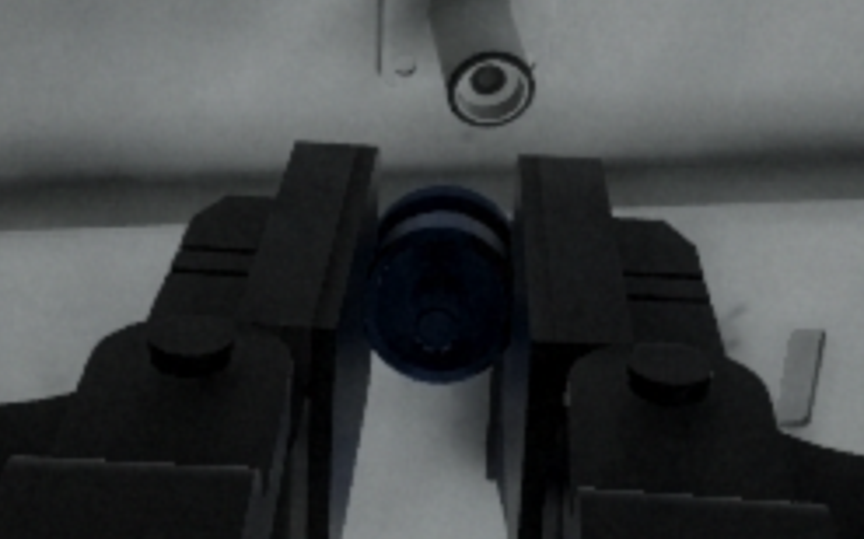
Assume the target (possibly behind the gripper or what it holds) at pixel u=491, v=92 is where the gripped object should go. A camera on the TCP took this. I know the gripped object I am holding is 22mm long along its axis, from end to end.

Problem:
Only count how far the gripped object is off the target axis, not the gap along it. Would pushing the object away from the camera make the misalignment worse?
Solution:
Yes
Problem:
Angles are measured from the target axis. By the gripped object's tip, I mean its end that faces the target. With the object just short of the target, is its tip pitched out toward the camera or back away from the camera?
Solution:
Back away from the camera
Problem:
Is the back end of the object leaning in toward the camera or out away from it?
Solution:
toward
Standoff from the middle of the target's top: 21 mm
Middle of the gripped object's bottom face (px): (444, 263)
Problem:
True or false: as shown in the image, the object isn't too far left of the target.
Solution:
False
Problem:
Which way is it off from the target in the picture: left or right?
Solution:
Left
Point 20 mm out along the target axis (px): (526, 216)
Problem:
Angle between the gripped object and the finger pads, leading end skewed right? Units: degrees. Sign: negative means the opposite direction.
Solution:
0
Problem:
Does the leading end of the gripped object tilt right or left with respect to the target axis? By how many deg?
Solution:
Right, 3°
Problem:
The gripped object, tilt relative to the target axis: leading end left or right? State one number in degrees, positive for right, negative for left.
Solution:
3
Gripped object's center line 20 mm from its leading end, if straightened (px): (477, 421)
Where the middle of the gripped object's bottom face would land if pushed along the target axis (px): (415, 128)
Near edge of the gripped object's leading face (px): (427, 185)
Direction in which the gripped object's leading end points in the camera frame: [0.03, -0.10, 0.99]
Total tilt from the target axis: 25°
